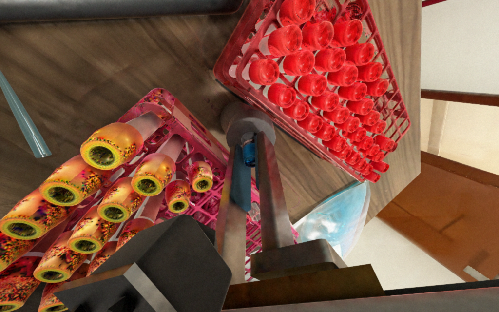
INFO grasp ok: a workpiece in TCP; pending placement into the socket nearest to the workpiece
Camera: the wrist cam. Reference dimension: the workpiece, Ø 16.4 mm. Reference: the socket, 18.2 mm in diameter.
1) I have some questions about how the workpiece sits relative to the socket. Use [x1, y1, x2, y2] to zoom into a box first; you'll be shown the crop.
[190, 90, 290, 190]
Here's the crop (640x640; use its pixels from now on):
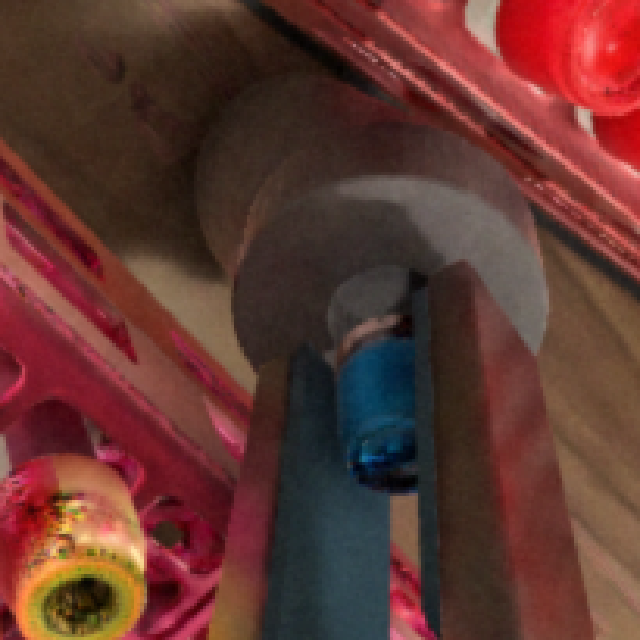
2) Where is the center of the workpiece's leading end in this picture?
(396, 360)
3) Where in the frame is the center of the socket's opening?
(390, 319)
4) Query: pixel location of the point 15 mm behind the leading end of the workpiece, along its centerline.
(400, 438)
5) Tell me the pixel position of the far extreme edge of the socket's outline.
(390, 369)
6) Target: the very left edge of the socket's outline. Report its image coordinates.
(327, 320)
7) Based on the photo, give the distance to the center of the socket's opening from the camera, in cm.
15.1 cm
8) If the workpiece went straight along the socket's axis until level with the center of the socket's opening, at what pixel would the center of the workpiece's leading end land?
(395, 309)
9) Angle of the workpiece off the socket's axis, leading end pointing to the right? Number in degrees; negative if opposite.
-2
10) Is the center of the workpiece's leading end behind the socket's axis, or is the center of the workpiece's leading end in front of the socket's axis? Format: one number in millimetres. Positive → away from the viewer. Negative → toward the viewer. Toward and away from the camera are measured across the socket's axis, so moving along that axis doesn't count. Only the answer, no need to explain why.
-1.8
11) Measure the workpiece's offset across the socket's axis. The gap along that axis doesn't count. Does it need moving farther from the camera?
Yes.
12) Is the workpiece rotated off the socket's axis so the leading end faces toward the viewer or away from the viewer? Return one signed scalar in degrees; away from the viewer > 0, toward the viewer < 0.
-3
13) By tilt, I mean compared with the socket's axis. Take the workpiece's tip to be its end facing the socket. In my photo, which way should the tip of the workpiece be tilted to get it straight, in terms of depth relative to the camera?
Away from the camera
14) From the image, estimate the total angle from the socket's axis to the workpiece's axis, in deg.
3°
